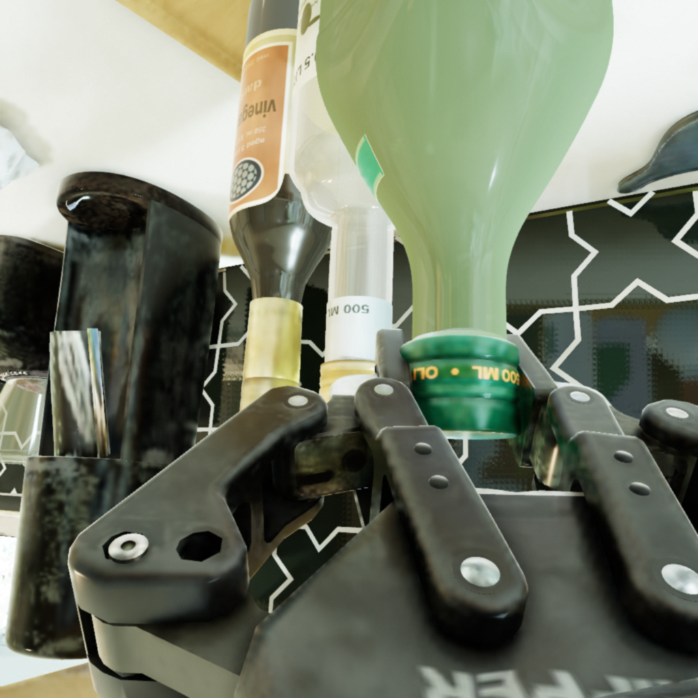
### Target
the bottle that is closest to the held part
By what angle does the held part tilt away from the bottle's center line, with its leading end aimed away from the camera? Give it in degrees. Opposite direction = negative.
-2
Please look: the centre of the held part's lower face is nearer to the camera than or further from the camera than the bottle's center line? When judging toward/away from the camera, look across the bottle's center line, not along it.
Nearer
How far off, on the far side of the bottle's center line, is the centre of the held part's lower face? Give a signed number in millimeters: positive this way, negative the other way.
-3.8
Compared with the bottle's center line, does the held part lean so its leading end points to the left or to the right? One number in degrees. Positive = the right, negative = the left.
0
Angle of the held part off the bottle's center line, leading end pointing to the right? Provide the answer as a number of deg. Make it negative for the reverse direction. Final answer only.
0
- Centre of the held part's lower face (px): [457, 347]
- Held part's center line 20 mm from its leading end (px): [458, 423]
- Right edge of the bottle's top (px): [507, 342]
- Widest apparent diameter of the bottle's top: 95 px
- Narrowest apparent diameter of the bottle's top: 24 px
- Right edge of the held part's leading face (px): [519, 347]
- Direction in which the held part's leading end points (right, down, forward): [0.04, -0.98, 0.21]
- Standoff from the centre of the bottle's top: 2.3 mm
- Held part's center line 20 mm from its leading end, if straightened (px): [458, 423]
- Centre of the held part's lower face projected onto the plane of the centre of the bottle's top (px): [457, 338]
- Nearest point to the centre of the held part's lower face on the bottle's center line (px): [458, 350]
